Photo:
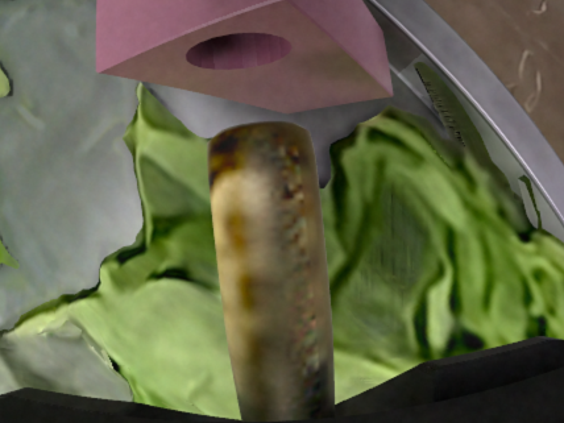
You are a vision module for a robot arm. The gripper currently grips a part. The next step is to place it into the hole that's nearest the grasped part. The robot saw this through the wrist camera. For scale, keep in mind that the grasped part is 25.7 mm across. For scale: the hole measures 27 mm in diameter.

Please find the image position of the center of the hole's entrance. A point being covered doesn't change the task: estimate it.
(238,53)

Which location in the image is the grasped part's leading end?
(258,131)

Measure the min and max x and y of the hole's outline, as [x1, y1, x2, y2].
[185, 32, 291, 69]

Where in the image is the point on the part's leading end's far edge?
(258,140)

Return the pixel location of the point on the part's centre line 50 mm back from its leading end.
(279,336)

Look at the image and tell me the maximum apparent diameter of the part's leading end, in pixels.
98 px

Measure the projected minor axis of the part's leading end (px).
21 px

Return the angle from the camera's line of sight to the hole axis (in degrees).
70.3 deg

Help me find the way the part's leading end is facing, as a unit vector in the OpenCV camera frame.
[-0.11, -0.99, 0.04]

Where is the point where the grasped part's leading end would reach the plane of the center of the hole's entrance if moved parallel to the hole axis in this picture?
(249,49)

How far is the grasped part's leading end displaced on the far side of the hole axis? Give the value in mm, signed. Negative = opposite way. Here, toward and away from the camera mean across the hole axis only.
-2

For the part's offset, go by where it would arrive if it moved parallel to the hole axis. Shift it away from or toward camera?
Away

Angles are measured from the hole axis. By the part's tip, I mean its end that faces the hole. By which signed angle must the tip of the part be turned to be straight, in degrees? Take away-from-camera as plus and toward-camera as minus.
-4.6°

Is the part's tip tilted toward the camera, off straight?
No.
